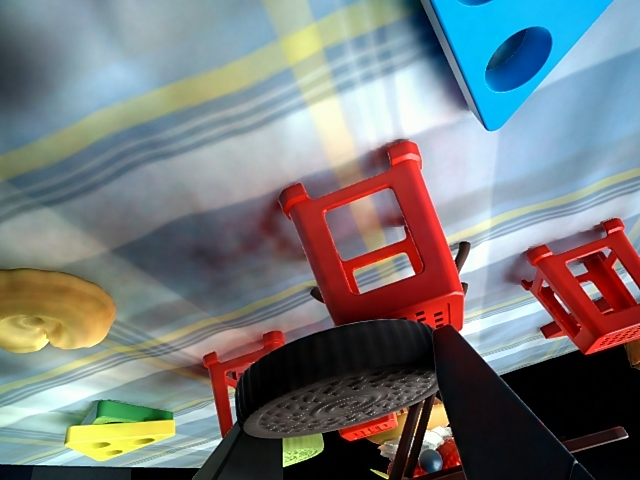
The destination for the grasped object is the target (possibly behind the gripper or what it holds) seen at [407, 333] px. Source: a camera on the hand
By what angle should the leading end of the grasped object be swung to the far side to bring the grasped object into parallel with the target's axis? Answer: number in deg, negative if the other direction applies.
-1
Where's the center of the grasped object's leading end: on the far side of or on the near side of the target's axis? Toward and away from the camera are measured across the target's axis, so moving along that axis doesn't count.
Near side
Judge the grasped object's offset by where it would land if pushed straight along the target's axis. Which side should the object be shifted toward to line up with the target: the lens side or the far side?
the far side
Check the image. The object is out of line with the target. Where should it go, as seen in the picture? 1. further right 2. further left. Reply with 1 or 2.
1
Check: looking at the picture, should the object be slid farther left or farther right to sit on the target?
Farther right
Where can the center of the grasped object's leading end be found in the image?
[339, 366]
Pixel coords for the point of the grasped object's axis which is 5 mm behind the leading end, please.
[345, 389]
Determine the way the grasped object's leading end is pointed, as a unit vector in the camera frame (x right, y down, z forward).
[-0.22, -0.78, 0.59]
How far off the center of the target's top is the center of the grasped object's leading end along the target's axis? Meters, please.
0.005 m
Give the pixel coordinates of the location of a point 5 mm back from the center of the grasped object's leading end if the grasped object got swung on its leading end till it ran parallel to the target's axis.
[345, 389]
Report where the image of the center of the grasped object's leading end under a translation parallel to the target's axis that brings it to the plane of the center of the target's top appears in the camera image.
[334, 346]
